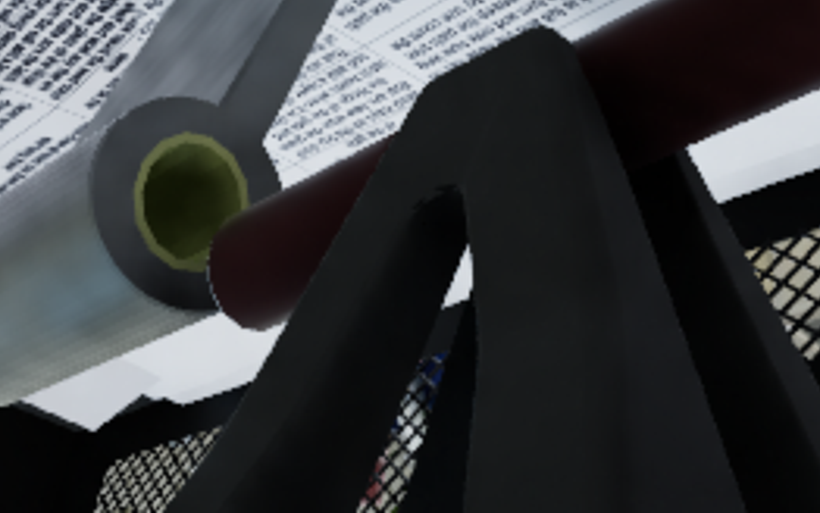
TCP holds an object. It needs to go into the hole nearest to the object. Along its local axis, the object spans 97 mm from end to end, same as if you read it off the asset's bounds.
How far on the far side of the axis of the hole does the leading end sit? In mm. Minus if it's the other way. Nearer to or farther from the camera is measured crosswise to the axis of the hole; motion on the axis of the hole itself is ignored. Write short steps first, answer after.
Leading end at [242, 275], hole at [192, 200]
Gap along the axis ≈ 7.1 mm
Pushed straight in, it lands at [206, 292]
Its miss has a component of 26.3 px nearer to the camera
Scale that way ≈ 8.68 px/mm
Offset = 26.3 / 8.68 = 3.0 mm
Answer: -3.0
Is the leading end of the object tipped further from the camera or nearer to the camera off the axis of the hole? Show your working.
If it were straight, the object would be seen about 33° from end-on
It's seen about 43° from end-on
Its rear end leans 43 - 33 = 10° further from the camera, so its leading end points nearer to the camera
Answer: nearer
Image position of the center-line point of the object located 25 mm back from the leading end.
[423, 189]
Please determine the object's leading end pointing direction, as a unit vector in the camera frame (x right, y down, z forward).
[-0.70, 0.44, 0.56]
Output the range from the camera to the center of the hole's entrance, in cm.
16.0 cm
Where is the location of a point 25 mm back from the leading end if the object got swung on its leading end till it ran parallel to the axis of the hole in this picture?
[394, 206]
